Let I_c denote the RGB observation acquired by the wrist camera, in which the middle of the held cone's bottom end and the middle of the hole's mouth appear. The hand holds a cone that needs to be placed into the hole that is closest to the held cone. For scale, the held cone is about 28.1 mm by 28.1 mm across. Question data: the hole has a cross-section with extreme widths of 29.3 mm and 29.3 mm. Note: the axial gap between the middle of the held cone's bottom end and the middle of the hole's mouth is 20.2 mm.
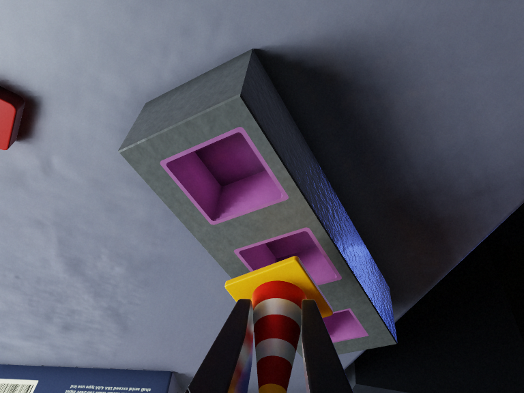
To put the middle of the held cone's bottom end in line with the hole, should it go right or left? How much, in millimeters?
2 mm right

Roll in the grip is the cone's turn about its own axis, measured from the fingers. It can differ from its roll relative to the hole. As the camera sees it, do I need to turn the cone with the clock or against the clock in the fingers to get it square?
with

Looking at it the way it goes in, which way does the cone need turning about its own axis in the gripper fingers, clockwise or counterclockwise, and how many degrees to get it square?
25.2° clockwise

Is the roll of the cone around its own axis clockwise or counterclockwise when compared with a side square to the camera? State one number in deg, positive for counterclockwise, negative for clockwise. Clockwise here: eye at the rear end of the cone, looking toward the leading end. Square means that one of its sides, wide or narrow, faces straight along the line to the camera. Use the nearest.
31.6

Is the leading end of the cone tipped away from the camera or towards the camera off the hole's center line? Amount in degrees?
8.0° away

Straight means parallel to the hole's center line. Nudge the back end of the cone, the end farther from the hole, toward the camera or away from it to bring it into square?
Away from it

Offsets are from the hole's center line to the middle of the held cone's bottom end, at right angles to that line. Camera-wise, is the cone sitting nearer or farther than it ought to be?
nearer

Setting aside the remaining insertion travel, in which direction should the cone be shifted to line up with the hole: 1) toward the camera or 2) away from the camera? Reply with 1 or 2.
2
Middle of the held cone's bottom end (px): x=279, y=295
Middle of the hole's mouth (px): x=288, y=264
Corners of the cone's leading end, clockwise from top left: x=224, y=281, x=297, y=254, x=333, y=309, x=264, y=331
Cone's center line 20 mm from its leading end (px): x=276, y=342
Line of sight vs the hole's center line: 50.1°
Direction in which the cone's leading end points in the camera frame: [0.09, -0.55, 0.83]
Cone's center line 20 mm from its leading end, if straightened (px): x=275, y=348
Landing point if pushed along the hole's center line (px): x=283, y=251
